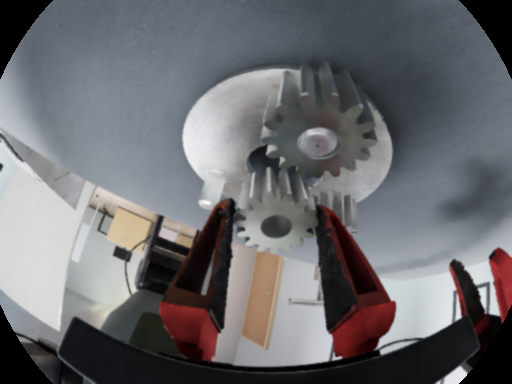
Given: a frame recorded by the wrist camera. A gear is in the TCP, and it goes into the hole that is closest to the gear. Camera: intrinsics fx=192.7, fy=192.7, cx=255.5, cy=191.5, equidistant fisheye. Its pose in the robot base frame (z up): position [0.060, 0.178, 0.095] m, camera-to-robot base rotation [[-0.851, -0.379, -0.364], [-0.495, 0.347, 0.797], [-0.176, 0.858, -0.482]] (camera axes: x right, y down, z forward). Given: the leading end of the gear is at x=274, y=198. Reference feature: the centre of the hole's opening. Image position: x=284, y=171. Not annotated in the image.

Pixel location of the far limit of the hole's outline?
x=281, y=190
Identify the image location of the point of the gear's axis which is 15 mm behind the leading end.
x=275, y=214
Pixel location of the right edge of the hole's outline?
x=322, y=176
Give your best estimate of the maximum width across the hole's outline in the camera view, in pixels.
78
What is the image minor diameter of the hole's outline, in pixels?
47
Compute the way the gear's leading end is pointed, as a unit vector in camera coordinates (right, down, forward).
[0.04, -0.54, 0.84]
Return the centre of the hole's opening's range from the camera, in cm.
12.6 cm
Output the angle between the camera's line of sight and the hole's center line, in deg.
54
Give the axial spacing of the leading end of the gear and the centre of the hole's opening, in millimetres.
21
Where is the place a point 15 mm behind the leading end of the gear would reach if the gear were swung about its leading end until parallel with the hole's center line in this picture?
x=271, y=221
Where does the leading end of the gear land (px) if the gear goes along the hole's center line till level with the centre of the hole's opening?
x=278, y=171
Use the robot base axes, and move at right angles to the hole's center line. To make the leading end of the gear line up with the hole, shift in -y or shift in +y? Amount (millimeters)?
3 mm -y
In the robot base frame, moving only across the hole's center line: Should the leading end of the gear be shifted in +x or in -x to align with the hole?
-x
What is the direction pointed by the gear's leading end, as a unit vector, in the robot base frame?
[-0.14, 0.46, -0.88]
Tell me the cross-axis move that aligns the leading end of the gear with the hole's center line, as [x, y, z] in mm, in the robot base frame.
[-2.7, -2.7, 0.0]
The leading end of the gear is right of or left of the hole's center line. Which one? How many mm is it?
4 mm left
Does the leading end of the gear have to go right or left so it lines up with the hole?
Right
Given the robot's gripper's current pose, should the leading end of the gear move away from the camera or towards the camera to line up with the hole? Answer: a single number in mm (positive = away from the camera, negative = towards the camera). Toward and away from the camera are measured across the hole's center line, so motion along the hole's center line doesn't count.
-1
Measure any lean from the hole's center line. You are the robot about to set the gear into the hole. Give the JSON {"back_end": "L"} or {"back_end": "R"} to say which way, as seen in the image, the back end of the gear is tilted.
{"back_end": "R"}
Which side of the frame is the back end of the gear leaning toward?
Right
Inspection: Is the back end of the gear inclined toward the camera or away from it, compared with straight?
The back end is inclined 28° toward the camera.
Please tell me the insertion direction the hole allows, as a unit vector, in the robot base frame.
[0.00, 0.00, -1.00]
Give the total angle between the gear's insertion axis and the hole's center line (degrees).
29
